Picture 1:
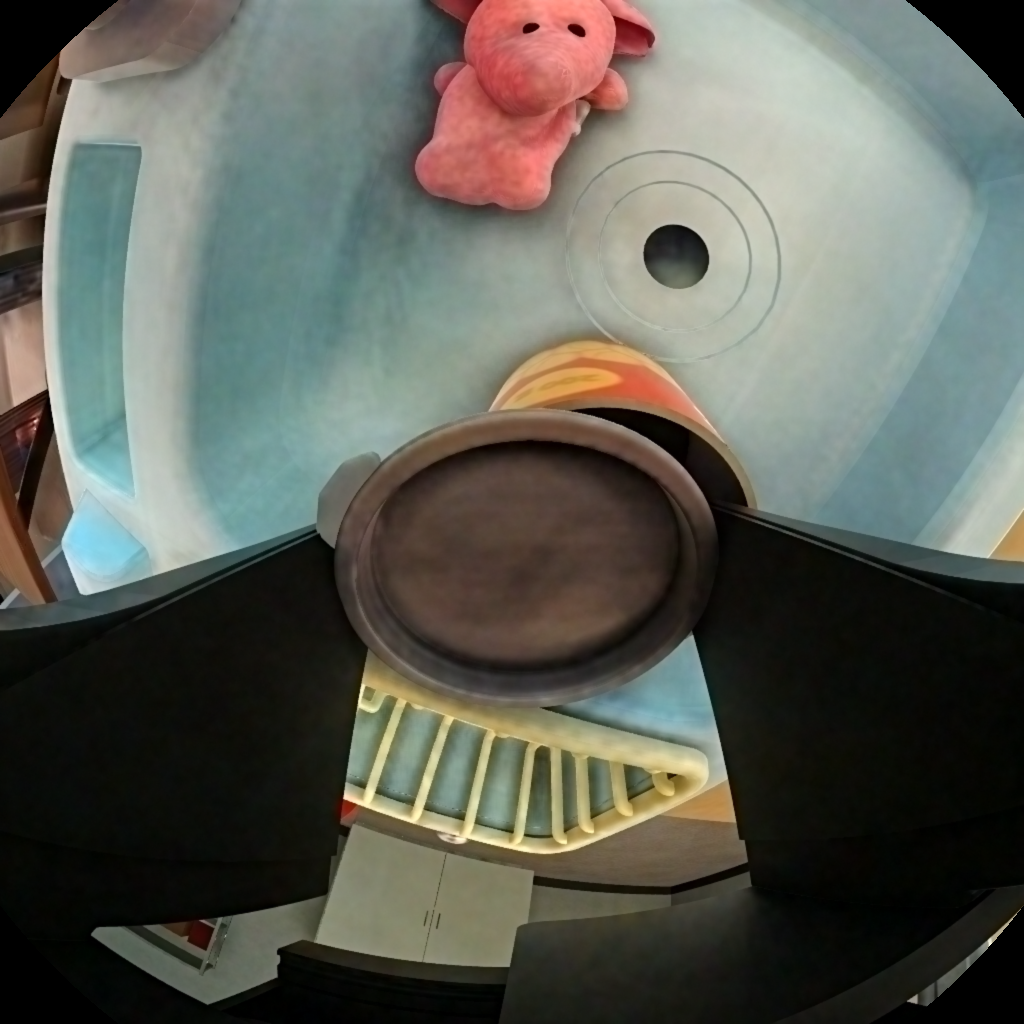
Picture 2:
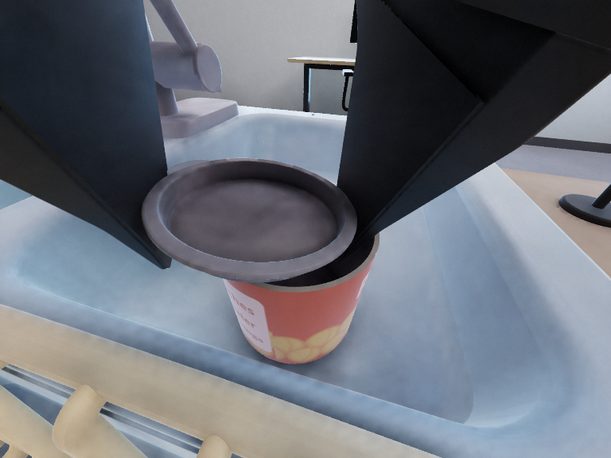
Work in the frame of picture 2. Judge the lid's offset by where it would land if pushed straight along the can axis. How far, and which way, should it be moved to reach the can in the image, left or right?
13.1 mm right
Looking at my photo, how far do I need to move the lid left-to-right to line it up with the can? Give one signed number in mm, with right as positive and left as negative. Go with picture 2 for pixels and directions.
+13.1 mm
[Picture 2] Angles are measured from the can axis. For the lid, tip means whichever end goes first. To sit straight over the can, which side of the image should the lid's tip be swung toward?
Right
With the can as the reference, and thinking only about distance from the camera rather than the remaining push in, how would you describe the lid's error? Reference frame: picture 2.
Closer to the camera than the target
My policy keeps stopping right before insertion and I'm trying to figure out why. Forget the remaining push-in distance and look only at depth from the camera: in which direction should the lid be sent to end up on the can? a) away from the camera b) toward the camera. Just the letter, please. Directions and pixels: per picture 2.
a
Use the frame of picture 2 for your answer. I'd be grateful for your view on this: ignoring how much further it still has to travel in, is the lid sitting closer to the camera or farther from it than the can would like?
closer
